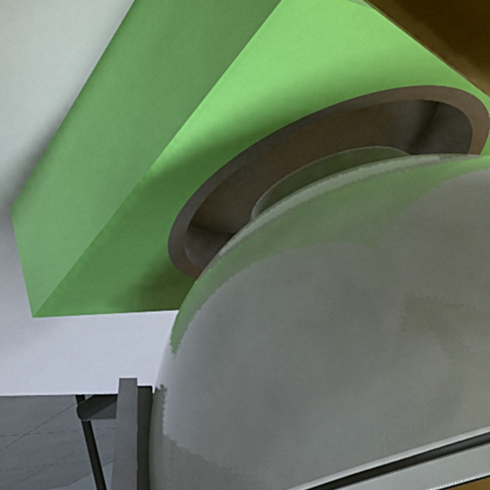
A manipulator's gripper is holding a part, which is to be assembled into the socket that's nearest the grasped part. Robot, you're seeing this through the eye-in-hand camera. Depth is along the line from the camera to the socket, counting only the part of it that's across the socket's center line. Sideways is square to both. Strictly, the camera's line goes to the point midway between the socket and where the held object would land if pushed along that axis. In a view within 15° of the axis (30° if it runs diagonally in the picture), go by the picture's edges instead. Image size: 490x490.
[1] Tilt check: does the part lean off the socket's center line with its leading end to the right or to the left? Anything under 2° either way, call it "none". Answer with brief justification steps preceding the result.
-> Leading end at [331, 197]
50 mm back along its center line: [422, 409]
If it were straight, that would be at [437, 404]
The difference has a component of 15.7 px to the left
At about 5.21 px/mm, that's 15.7 / 5.21 = 3.0 mm
Its back end leans asin(3.0 / 50) = 3° that way, so its leading end points to the right
Answer: right
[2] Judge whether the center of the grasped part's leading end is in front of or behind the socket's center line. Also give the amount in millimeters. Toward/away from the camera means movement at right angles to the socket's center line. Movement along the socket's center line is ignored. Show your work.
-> Leading end at [331, 197], socket at [326, 202]
Gap along the axis ≈ 3.3 mm
Pushed straight in, it lands at [325, 186]
Its miss has a component of 15.1 px toward the viewer
Scale that way ≈ 1.73 px/mm
Offset = 15.1 / 1.73 = 8.7 mm
Answer: 8.7 mm in front
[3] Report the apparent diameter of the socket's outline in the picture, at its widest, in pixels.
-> 312
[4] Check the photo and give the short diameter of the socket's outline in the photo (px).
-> 127
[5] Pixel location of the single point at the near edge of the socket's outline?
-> [291, 134]
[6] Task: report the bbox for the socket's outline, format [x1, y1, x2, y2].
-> [184, 99, 472, 276]
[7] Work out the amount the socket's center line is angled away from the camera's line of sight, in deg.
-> 66
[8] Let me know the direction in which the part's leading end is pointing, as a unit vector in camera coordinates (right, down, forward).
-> [-0.23, -0.83, 0.50]
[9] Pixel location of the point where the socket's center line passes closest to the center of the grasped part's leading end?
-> [332, 213]
